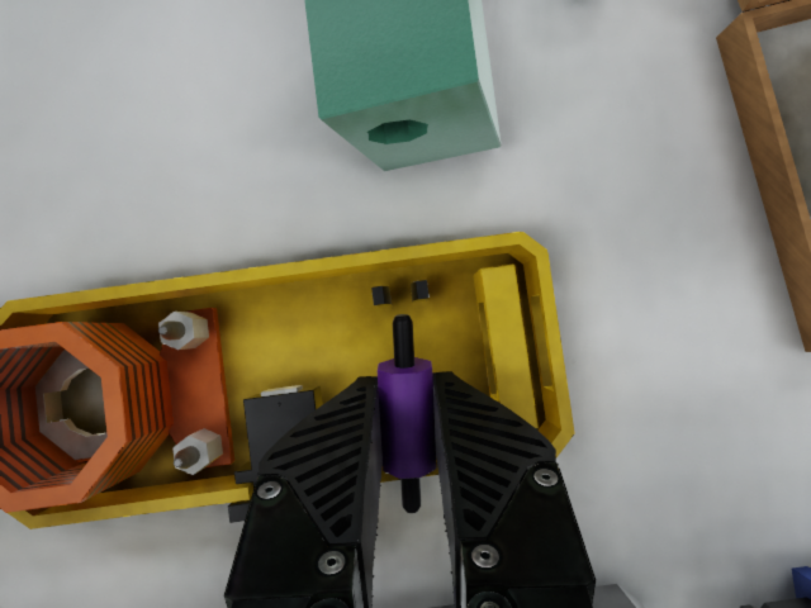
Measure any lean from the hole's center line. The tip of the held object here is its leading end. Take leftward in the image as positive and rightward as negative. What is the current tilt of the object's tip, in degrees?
-4.4°
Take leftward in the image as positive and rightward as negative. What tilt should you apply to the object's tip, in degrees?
4.4°
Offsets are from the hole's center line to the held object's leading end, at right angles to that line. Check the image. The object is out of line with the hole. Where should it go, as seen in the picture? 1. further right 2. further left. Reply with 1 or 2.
1
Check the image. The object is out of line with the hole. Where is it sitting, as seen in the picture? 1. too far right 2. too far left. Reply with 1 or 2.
2
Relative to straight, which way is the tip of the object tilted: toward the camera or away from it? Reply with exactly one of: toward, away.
toward
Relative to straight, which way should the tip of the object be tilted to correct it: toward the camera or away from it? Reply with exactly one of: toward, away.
away
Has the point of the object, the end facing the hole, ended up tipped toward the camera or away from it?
Toward the camera
